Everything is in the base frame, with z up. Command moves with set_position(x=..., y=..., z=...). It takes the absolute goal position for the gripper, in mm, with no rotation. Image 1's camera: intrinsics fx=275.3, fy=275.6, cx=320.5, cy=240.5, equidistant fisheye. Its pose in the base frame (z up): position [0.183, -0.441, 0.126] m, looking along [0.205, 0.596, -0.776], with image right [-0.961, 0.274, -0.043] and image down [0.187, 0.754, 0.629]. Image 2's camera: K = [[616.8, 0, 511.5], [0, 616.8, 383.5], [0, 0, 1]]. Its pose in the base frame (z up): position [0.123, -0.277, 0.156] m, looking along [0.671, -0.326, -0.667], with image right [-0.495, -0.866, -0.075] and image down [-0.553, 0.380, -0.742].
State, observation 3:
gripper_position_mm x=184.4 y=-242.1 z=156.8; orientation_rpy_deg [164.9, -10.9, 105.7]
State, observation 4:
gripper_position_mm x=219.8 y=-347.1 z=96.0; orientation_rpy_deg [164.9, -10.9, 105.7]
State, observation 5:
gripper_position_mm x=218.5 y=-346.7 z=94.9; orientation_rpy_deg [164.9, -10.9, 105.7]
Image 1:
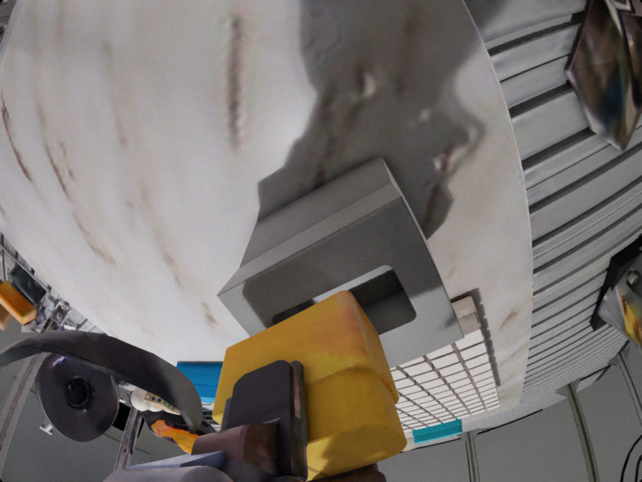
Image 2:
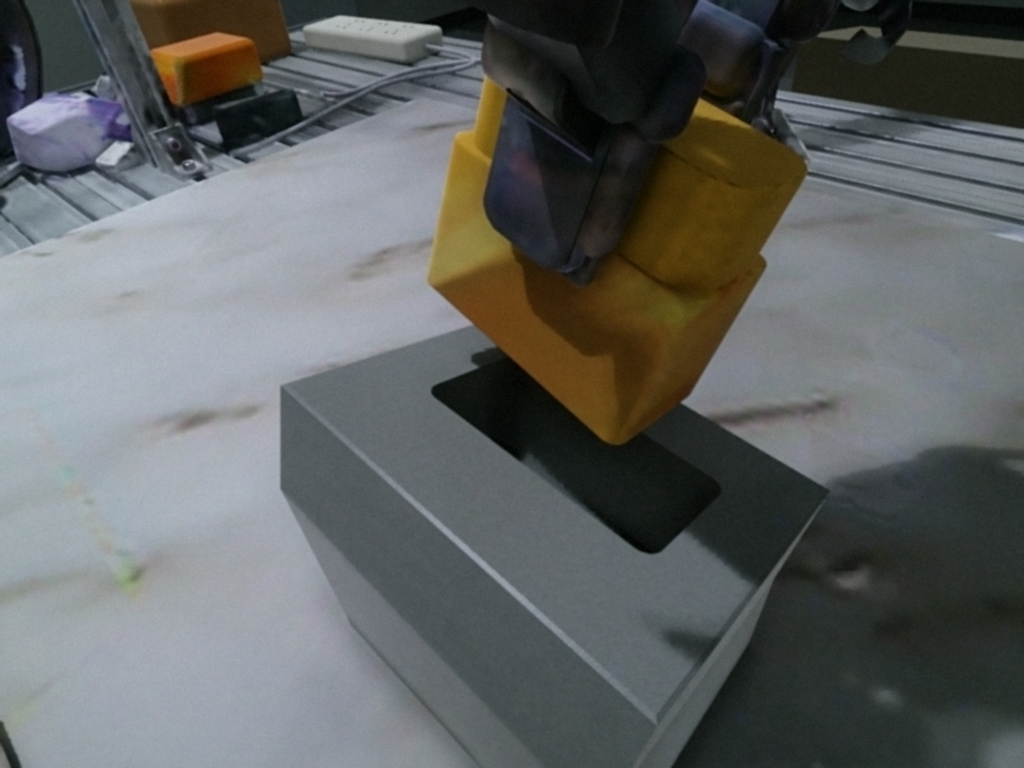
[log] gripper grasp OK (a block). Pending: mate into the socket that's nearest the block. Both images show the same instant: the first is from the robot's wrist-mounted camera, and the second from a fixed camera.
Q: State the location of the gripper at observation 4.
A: x=219.8 y=-347.1 z=96.0
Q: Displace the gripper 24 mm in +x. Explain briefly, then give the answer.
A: Now at x=218.5 y=-346.7 z=94.9
Move by x=24.0 y=0.0 z=0.0
x: 218.5 + 24.0 = 242.5
y: -346.7 + 0.0 = -346.7
z: 94.9 + 0.0 = 94.9
Answer: set_position(x=242.5, y=-346.7, z=94.9)
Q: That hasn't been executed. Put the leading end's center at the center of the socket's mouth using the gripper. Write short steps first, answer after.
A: Now at x=218.5 y=-346.7 z=94.9
Move by x=-17.4 y=7.3 z=-16.6
x: 218.5 - 17.4 = 201.1
y: -346.7 + 7.3 = -339.4
z: 94.9 - 16.6 = 78.3
Answer: set_position(x=201.1, y=-339.4, z=78.3)
